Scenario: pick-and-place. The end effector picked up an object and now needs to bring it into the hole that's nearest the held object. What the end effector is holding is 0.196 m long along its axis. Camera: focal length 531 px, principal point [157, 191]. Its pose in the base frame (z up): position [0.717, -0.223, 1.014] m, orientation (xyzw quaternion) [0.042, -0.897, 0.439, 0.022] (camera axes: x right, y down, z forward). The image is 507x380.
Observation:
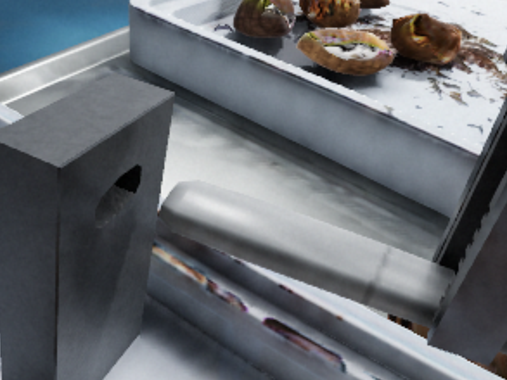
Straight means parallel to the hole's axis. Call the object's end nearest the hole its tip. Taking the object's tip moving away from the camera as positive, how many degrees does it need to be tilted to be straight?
3.4°
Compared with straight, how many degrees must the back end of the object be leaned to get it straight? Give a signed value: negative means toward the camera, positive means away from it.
-3.4°
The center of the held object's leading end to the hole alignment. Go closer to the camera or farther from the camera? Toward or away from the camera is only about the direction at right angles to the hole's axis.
Closer
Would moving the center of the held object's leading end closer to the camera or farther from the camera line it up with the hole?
Closer
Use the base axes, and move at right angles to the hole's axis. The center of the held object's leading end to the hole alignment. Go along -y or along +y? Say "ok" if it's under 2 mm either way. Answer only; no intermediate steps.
+y
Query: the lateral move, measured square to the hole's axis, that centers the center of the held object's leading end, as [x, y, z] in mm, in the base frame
[3.5, 7.0, 0.9]
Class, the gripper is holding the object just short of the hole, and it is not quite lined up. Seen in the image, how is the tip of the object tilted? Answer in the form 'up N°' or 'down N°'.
down 2.1°
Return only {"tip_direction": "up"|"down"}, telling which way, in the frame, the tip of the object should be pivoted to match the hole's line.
{"tip_direction": "up"}
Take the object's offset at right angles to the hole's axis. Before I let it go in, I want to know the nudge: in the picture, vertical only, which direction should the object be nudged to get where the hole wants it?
Down
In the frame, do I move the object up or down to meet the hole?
down
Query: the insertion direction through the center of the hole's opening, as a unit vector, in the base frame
[0.90, -0.45, 0.00]
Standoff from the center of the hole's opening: 10.6 mm
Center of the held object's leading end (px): [166, 197]
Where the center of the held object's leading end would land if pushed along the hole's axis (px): [134, 184]
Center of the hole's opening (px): [119, 195]
